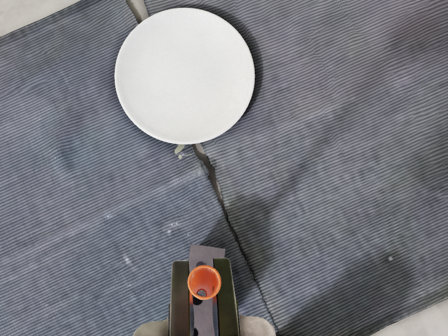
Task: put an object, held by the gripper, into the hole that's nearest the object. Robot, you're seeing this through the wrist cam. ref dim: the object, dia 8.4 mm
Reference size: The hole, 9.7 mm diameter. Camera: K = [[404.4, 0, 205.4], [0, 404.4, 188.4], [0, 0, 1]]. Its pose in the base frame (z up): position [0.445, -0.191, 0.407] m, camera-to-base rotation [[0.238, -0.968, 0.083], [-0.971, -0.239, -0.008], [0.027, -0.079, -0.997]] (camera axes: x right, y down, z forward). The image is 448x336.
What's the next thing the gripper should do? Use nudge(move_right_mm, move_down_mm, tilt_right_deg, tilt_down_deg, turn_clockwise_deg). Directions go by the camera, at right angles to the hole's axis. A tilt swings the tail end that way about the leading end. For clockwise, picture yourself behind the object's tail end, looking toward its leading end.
nudge(-3.7, 2.7, 0, -6, 0)
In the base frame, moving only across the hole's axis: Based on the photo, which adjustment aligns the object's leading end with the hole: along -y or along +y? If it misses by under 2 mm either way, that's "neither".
+y
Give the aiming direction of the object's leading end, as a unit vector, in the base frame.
[-0.18, -0.06, -0.98]
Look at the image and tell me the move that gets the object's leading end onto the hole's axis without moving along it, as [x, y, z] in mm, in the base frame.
[-3.3, 3.0, 0.7]
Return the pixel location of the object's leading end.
[201, 294]
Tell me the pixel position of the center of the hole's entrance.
[196, 298]
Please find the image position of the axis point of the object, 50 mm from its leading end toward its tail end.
[201, 293]
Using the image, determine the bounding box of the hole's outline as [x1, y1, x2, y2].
[190, 292, 202, 305]
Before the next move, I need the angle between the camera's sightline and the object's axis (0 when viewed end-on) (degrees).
1 degree
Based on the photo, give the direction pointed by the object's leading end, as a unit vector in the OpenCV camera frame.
[-0.01, 0.26, 0.96]
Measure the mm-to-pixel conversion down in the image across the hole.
1.3
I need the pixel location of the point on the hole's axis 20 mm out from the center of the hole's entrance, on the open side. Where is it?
[196, 296]
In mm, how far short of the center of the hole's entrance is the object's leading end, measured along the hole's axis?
Hard to tell when looking along the axis: probably 0 to 23 mm. A side view would settle it.
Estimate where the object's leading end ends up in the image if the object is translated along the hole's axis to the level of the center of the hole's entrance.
[201, 295]
